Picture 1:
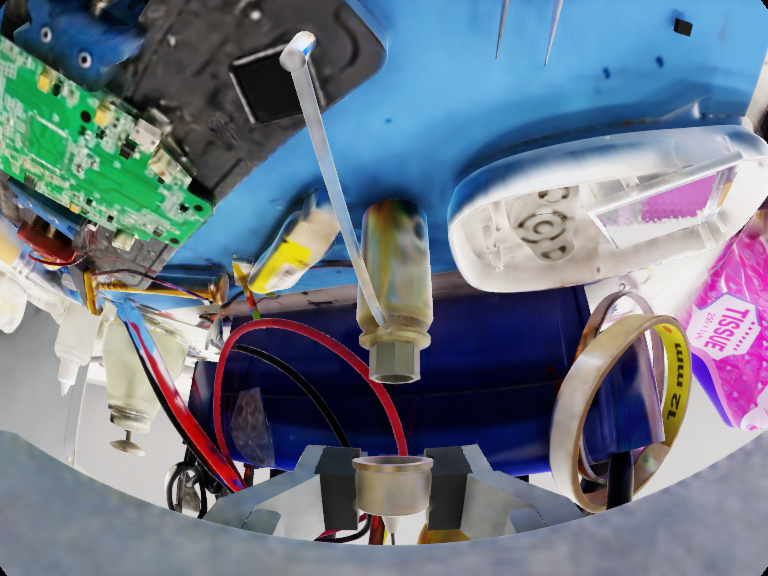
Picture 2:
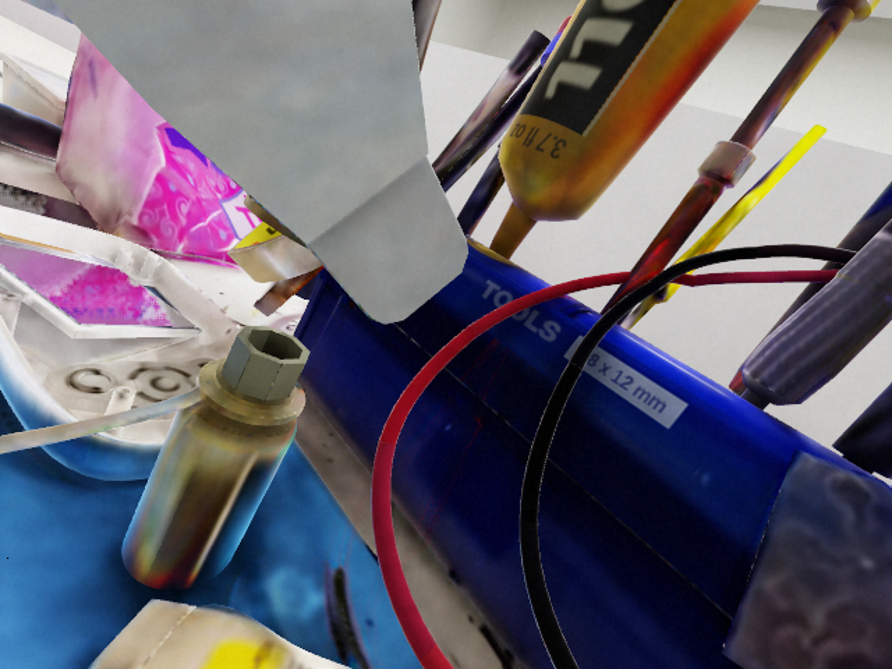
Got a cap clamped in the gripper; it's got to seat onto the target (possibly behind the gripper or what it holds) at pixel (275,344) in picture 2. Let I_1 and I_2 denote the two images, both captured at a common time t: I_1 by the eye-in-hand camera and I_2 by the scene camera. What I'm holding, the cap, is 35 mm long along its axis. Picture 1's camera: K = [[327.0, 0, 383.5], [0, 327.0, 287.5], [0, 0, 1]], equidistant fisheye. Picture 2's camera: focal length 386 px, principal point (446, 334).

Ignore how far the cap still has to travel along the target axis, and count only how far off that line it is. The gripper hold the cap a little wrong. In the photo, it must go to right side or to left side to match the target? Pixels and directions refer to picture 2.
Right side
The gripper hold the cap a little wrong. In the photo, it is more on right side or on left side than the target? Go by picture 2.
Left side
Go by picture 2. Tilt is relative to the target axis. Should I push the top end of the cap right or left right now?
Left
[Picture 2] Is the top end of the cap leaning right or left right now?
Right
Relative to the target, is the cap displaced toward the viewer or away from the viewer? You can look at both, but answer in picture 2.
Toward the viewer
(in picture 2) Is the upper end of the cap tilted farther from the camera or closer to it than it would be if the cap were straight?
farther
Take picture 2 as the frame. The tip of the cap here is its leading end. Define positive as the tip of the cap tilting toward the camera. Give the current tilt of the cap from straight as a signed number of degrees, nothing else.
2
